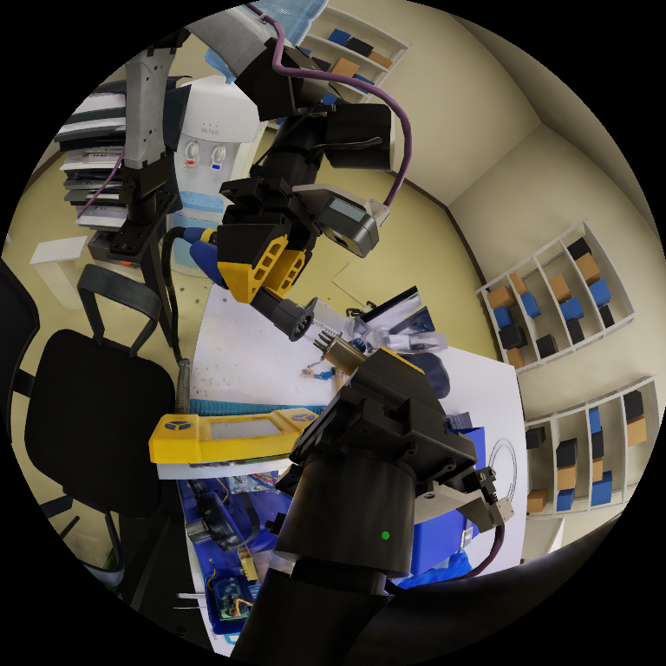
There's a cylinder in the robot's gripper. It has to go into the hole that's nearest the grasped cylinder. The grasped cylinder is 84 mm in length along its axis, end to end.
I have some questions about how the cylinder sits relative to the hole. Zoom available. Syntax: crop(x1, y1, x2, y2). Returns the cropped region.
crop(280, 280, 380, 380)
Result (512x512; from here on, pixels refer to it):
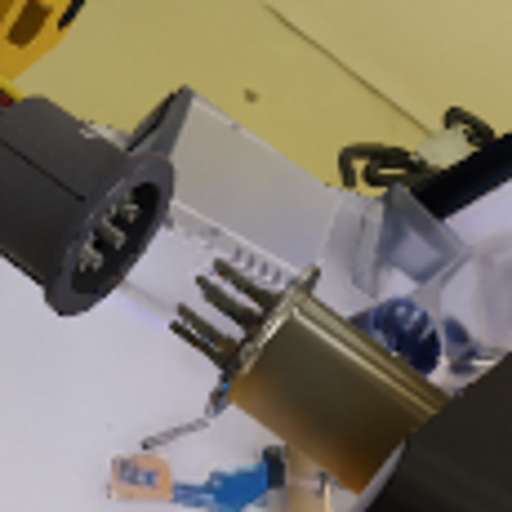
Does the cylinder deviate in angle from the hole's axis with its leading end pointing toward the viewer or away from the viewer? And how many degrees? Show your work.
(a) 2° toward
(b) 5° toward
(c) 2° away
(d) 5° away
If it were straight, the cylinder would be seen about 75° from end-on
It's seen about 80° from end-on
Its rear end leans 80 - 75 = 5° away from the viewer, so its leading end points toward the viewer
Answer: b
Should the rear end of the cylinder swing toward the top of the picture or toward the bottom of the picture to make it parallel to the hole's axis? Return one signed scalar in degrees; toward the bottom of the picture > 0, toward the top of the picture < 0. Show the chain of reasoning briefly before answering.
Leading end at (194, 291)
30 mm back along its center line: (350, 406)
If it were straight, that would be at (351, 404)
The difference has a component of 2.5 px toward the bottom of the picture
At about 6.59 px/mm, that's 2.5 / 6.59 = 0.4 mm
Its rear end leans asin(0.4 / 30) = 1° that way, so its leading end points toward the top of the picture
Answer: -1
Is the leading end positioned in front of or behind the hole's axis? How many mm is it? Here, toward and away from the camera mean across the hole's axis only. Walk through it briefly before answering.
Leading end at (194, 291), hole at (117, 239)
Gap along the axis ≈ 14.7 mm
Pushed straight in, it lands at (122, 239)
Its miss has a component of 3.9 px away from the viewer
Scale that way ≈ 2.11 px/mm
Offset = 3.9 / 2.11 = 1.8 mm
Answer: Behind, 1.8 mm
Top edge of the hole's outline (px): (157, 185)
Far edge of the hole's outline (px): (134, 252)
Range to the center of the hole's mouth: 19.0 cm
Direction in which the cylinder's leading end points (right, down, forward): [-0.80, -0.58, 0.13]
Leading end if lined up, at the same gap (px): (190, 292)
